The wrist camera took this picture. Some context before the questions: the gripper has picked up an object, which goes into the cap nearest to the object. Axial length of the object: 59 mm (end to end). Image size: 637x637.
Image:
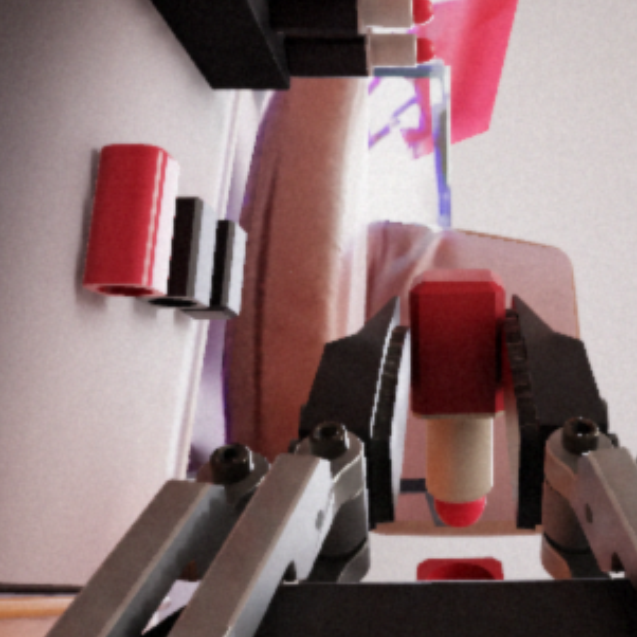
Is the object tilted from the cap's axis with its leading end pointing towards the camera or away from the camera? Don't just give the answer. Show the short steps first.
If it were straight, the object would be seen about 60° from end-on
It's seen about 61° from end-on
Its back end leans 61 - 60 = 1° away from the camera, so its leading end points towards the camera
Final answer: Towards

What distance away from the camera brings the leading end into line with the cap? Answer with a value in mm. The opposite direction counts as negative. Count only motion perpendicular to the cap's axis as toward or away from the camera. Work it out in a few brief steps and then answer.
Leading end at (460,523), cap at (460,584)
Gap along the axis ≈ 12.7 mm
Pushed straight in, it lands at (460,572)
Its miss has a component of 11.5 px away from the camera
Scale that way ≈ 2.62 px/mm
Offset = 11.5 / 2.62 = 4.4 mm
Final answer: -4.4

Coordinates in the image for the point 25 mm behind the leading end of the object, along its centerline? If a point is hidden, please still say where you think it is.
(458,421)

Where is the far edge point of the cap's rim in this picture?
(459,562)

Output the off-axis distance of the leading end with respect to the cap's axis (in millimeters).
4.4
